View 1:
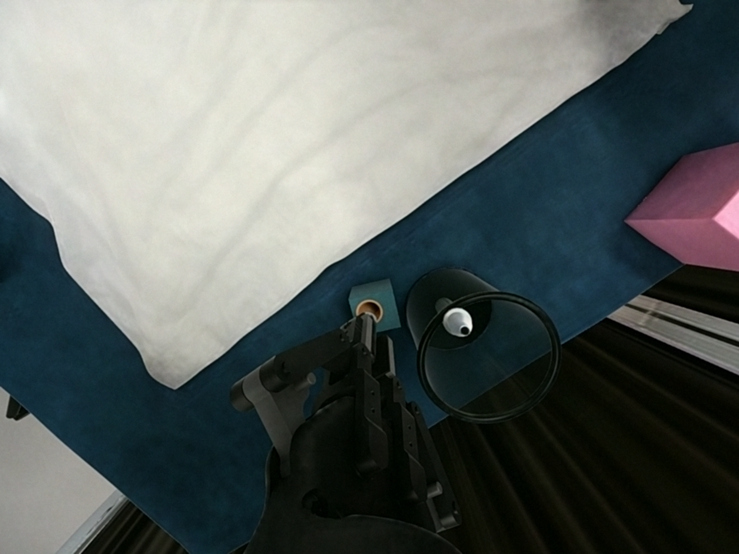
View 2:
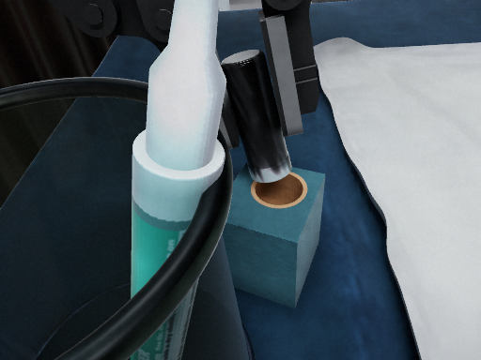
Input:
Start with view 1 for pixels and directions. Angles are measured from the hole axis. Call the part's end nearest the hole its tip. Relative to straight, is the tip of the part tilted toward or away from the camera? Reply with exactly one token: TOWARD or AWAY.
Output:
TOWARD
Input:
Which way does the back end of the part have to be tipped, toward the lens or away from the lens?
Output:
Toward the lens
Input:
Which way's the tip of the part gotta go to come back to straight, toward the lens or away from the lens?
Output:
Away
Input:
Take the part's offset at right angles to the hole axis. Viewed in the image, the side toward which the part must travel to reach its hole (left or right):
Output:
Right
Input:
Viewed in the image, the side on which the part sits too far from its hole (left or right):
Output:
Left
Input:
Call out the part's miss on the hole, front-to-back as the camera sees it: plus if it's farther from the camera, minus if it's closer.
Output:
+5 mm
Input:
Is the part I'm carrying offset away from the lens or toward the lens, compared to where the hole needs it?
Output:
It's offset away from the lens.
